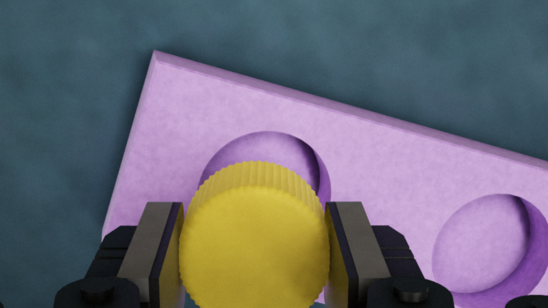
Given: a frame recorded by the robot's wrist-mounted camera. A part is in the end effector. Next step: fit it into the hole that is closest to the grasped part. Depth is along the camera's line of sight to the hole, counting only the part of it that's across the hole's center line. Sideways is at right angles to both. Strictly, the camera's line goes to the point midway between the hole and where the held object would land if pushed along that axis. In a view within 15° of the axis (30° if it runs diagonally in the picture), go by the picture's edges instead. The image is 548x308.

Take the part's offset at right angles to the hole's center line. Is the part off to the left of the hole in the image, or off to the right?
It's off to the left.
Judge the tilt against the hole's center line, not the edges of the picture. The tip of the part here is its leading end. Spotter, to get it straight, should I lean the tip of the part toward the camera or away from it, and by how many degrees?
Toward the camera, 6°
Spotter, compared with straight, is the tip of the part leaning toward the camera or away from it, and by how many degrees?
Away from the camera, 6°
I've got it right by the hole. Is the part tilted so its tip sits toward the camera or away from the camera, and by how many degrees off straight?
Tip away from the camera, 6°
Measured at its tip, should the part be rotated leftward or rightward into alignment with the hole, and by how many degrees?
Leftward, 9°
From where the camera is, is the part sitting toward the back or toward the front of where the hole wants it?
front
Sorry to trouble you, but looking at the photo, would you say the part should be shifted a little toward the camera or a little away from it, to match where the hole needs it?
away
